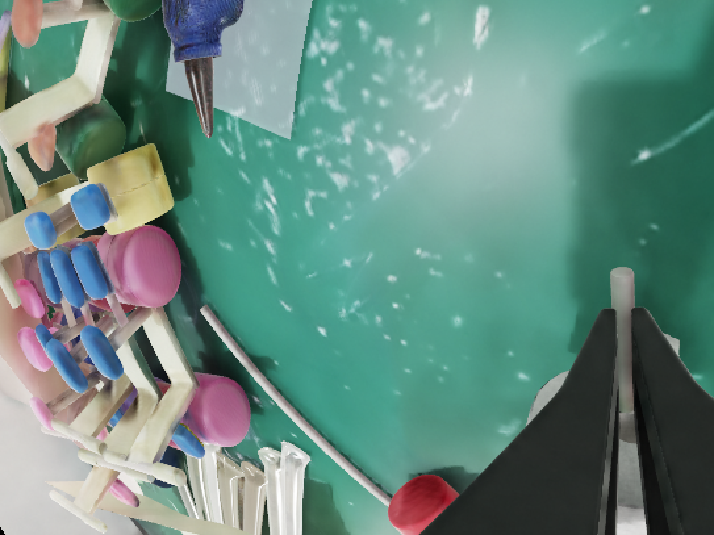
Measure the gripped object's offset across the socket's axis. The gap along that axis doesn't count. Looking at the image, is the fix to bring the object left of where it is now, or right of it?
The fix is to bring it right.
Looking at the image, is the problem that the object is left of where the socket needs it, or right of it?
It's left of it.
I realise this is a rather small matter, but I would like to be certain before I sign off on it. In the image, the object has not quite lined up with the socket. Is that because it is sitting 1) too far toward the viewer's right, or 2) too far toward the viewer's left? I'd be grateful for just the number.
2
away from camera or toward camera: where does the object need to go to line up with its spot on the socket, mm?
away from camera, 2.8 mm
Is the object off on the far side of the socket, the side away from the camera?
No
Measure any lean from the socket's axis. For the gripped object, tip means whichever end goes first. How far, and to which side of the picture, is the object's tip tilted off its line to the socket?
16.3° to the right
